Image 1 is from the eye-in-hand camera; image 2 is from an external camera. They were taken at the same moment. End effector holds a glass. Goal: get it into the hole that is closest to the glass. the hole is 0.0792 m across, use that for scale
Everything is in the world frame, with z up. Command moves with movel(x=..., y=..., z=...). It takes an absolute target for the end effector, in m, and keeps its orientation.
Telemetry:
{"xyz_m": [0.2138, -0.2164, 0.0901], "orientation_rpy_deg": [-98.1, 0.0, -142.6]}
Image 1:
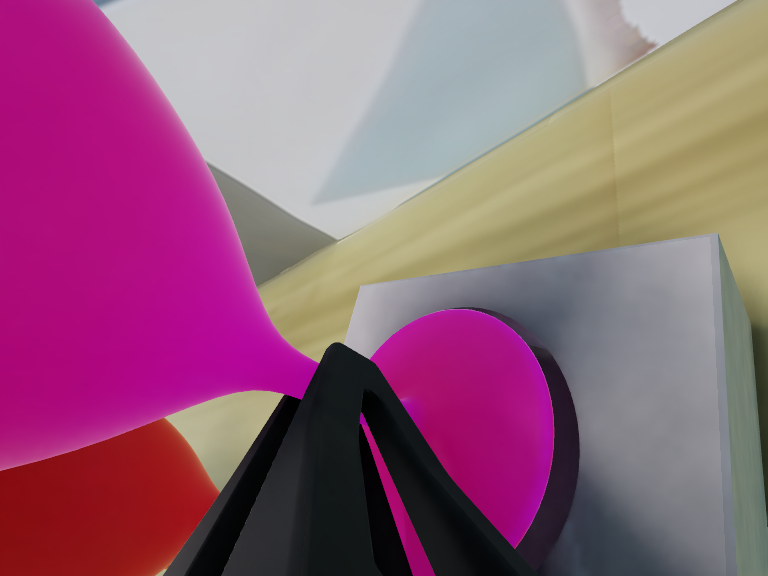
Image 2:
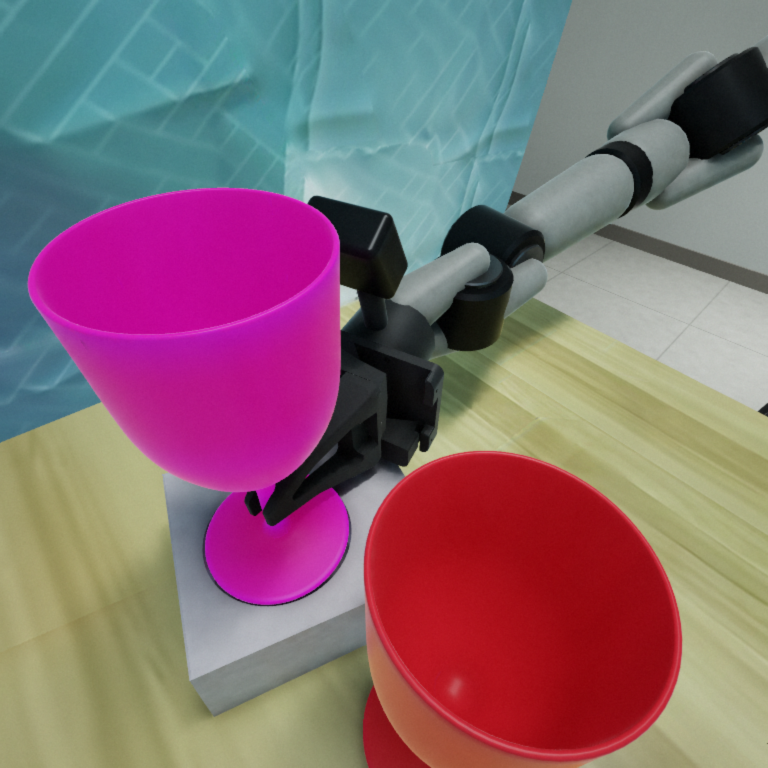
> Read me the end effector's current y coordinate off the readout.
-0.2164 m
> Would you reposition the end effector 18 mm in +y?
movel(x=0.2138, y=-0.1984, z=0.0901)
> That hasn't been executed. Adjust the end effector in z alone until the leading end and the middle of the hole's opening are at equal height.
movel(x=0.2138, y=-0.2164, z=0.0873)
